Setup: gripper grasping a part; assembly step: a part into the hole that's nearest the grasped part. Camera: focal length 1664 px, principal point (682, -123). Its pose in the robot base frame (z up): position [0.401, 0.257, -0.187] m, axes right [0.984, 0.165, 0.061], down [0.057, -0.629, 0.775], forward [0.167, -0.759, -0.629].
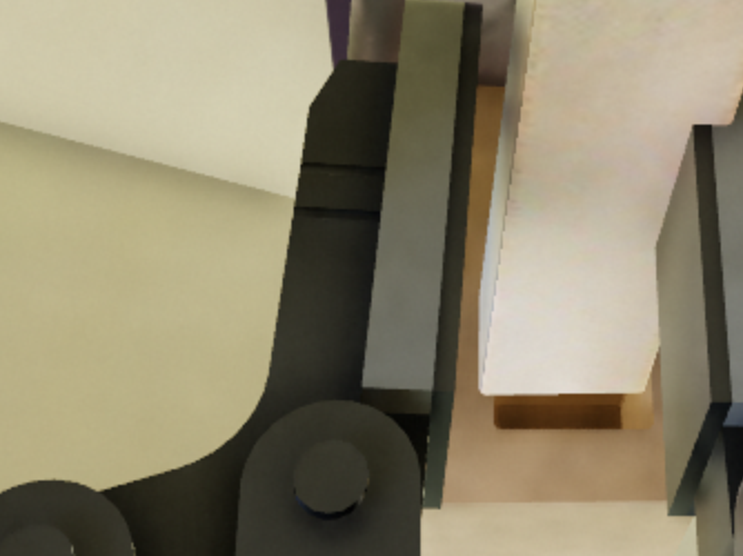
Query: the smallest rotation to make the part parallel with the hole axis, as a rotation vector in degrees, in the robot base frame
[1, 0, -1]

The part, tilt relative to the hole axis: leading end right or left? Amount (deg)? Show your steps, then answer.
Leading end at (561, 343)
50 mm back along its center line: (616, 101)
If it were straight, that would be at (623, 105)
The difference has a component of 8.1 px left
At about 11.42 px/mm, that's 8.1 / 11.42 = 0.7 mm
Its tail end leans asin(0.7 / 50) = 1° that way, so its leading end points right
Answer: 1° right

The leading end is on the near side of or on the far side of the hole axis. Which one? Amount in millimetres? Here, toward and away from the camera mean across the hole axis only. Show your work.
Leading end at (561, 343), hole at (573, 376)
Gap along the axis ≈ 16.5 mm
Pushed straight in, it lands at (545, 402)
Its miss has a component of 32.3 px to the near side
Scale that way ≈ 8.14 px/mm
Offset = 32.3 / 8.14 = 4.0 mm
Answer: 4.0 mm to the near side

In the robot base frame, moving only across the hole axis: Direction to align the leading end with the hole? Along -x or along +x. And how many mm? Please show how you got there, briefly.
Move right ≈ 2.4 mm, along [0.96, 0.00, 0.27]
Move to the far side ≈ 4.0 mm, along [0.27, 0.00, -0.96]
x: 2.4 × 0.96 + 4.0 × 0.27 = 3.4 mm
Answer: 3.4 mm +x

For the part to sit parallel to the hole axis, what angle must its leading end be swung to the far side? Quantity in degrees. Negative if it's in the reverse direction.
0

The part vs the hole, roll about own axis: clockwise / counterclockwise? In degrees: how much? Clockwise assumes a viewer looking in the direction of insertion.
1° counterclockwise

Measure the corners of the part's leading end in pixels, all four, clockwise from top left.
(479, 293), (638, 293), (645, 395), (478, 397)

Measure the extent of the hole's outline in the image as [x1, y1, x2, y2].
[493, 324, 654, 429]

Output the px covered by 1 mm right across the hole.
8.4

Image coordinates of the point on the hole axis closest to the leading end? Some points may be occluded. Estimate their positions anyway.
(590, 317)
